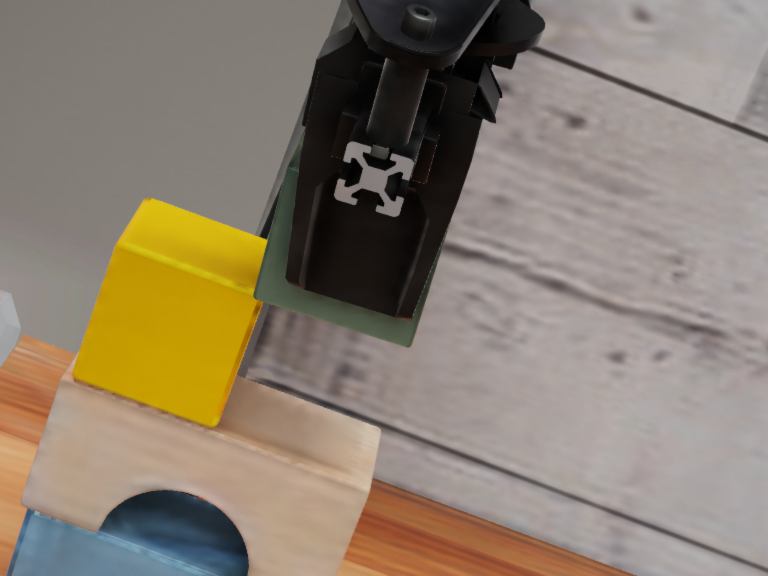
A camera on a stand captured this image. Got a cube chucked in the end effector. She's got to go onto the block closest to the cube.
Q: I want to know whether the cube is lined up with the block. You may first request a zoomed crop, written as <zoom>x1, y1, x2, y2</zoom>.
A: <zoom>50, 136, 490, 576</zoom>
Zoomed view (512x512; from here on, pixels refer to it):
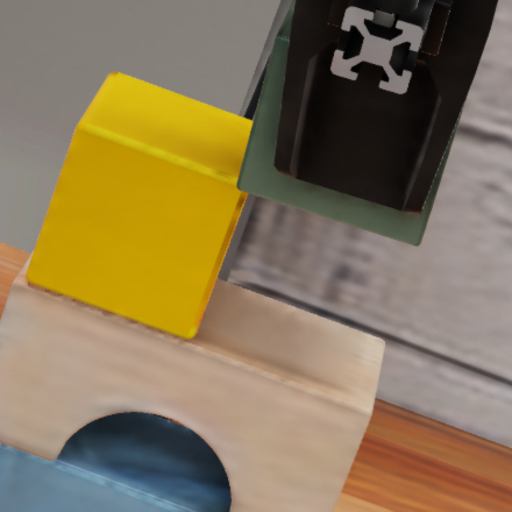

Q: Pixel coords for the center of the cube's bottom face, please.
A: (344, 174)

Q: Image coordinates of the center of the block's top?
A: (292, 340)

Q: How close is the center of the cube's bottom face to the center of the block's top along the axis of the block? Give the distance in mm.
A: 31 mm

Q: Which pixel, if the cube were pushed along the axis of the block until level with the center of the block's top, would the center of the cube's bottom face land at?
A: (279, 342)

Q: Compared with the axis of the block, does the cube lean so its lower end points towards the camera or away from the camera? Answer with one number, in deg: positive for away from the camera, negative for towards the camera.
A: 12.8

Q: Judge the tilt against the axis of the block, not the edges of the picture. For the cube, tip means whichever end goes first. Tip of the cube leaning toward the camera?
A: No

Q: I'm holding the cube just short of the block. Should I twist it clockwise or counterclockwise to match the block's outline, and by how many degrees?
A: Counterclockwise, 2.1 degrees.

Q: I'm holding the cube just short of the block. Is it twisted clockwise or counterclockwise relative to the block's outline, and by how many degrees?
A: Clockwise, 2.1 degrees.

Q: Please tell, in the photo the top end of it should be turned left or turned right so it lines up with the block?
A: right

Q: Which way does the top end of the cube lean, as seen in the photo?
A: Left

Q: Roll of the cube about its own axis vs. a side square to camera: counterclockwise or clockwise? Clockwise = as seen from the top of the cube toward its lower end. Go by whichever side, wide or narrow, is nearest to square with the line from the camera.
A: Clockwise

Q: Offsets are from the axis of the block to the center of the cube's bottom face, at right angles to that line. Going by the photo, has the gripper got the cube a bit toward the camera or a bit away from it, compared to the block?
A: A bit toward the camera, 3 mm.

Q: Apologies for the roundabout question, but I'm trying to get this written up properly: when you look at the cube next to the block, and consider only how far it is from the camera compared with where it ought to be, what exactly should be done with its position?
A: Move it farther from the camera
